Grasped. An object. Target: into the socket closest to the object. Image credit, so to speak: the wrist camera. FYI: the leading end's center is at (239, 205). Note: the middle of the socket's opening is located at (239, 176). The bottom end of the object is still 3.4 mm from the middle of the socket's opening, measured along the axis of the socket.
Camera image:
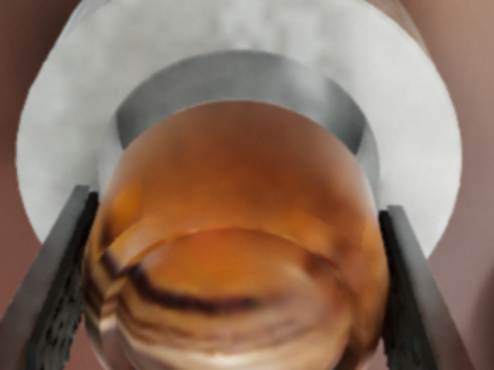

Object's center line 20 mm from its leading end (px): (236, 264)
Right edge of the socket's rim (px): (379, 179)
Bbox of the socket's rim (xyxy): [98, 49, 378, 288]
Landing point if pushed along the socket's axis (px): (239, 196)
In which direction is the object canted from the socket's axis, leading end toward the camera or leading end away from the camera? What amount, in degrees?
1 degree toward
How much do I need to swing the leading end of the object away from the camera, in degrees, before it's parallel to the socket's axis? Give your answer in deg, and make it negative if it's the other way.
1
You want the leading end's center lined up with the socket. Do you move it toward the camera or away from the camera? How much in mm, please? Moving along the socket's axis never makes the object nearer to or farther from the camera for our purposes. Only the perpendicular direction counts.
6.3 mm toward
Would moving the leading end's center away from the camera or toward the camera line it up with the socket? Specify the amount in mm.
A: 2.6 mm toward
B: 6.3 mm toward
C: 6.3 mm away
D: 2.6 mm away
B
